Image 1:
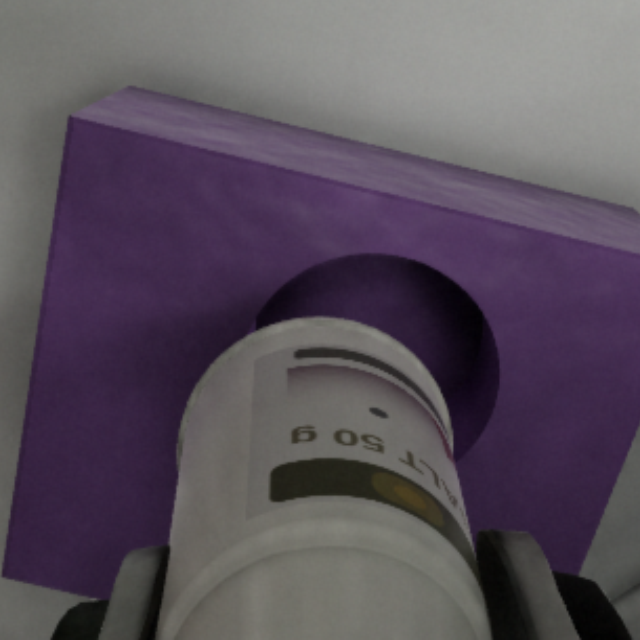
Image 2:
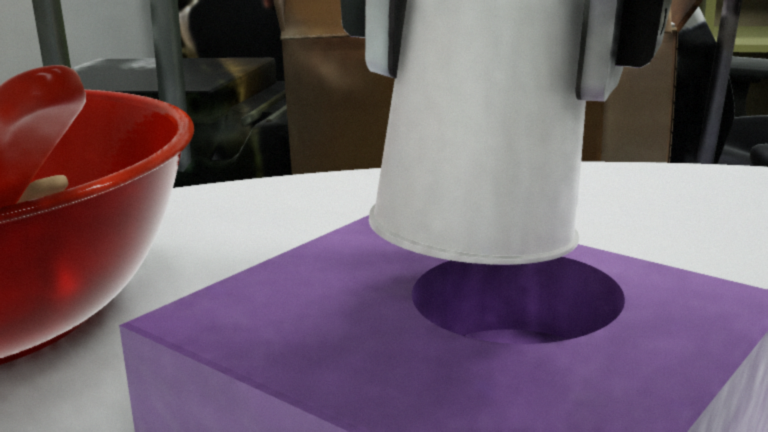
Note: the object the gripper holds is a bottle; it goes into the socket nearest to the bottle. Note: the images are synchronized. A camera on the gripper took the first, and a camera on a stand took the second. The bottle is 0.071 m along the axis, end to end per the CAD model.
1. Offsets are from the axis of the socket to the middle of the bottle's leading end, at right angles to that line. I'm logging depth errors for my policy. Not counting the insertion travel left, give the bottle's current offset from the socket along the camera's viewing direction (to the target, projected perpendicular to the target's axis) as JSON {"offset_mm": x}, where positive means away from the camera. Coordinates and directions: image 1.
{"offset_mm": 5}
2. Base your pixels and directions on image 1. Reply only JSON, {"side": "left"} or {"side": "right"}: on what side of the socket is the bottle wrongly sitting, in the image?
{"side": "left"}
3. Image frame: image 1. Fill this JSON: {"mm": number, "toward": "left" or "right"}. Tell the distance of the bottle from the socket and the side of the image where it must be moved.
{"mm": 9, "toward": "right"}
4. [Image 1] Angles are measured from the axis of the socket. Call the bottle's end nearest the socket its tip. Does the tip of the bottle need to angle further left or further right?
Further right
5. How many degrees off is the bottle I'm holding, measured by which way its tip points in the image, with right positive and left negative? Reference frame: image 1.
-4°
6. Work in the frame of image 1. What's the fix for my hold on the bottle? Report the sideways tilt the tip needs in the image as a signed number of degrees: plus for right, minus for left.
4°
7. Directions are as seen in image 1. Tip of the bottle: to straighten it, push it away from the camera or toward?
Toward
